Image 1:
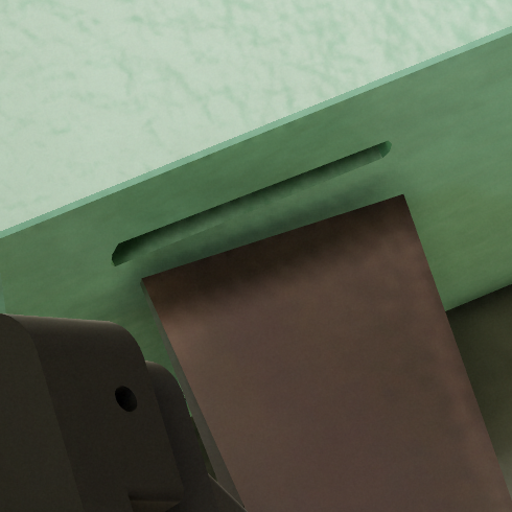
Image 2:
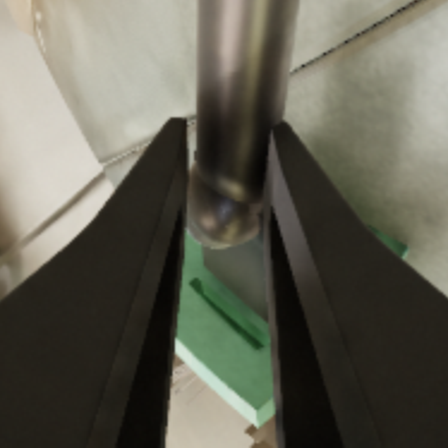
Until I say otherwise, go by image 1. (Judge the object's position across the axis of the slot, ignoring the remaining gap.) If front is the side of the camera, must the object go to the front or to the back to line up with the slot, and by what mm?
To the front, 6.3 mm.
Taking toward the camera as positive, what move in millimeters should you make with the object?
6.3 mm
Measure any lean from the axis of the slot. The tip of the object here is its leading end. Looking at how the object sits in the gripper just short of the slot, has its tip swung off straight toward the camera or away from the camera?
Its tip has swung 2.7° toward the camera.
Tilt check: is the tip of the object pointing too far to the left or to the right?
right
